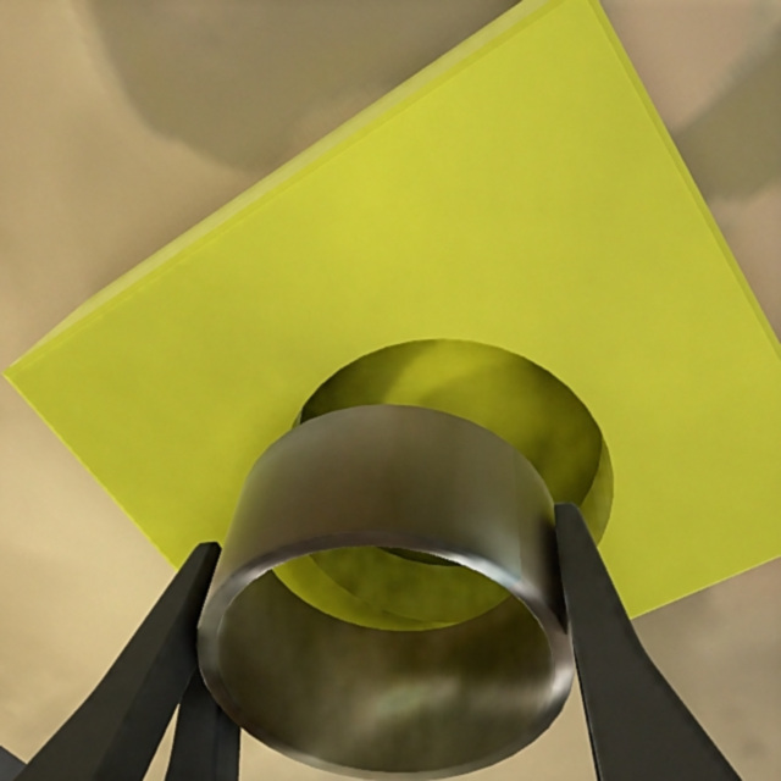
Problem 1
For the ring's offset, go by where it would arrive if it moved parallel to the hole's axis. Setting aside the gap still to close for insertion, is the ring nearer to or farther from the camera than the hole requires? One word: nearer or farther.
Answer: farther
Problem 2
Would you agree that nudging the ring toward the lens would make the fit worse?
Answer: No
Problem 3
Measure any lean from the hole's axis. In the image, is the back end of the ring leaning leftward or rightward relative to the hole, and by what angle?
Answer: Rightward, 2°
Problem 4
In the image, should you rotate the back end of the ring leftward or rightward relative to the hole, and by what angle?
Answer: Leftward, 2°
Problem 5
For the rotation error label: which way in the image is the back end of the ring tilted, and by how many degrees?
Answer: Right, 2°
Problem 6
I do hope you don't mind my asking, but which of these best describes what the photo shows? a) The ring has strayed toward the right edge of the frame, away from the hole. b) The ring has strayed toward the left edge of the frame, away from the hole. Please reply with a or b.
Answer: b
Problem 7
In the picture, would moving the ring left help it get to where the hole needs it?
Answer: No
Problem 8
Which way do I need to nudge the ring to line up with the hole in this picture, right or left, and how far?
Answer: Right, 7.4 mm
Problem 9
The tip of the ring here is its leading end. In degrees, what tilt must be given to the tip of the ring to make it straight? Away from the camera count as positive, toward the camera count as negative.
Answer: +8°
